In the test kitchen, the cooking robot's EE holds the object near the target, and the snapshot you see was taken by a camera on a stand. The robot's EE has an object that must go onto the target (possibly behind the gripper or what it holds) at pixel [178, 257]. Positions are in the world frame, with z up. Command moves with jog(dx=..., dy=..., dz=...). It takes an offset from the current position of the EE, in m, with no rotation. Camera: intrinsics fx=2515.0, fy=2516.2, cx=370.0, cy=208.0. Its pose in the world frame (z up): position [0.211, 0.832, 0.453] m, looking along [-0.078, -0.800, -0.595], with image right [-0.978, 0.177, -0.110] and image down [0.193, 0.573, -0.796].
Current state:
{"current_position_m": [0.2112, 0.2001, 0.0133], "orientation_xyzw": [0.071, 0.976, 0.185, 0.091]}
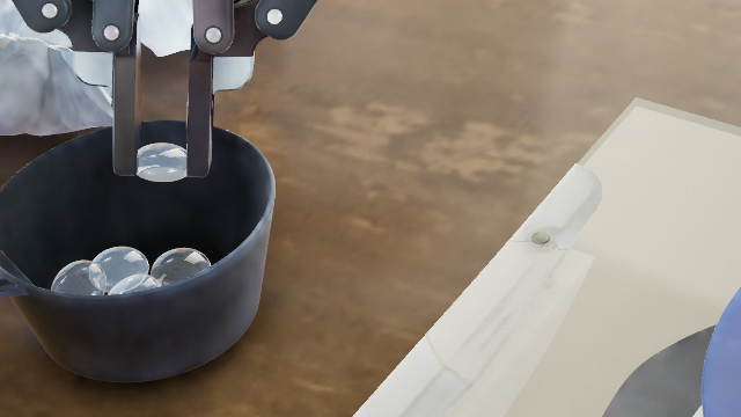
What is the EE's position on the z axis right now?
0.0133 m

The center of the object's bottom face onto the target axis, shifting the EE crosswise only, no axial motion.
jog(dx=0.0002, dy=-0.0002, dz=0.0000)

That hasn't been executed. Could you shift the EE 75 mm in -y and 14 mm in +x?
jog(dx=0.0140, dy=-0.0750, dz=0.0000)
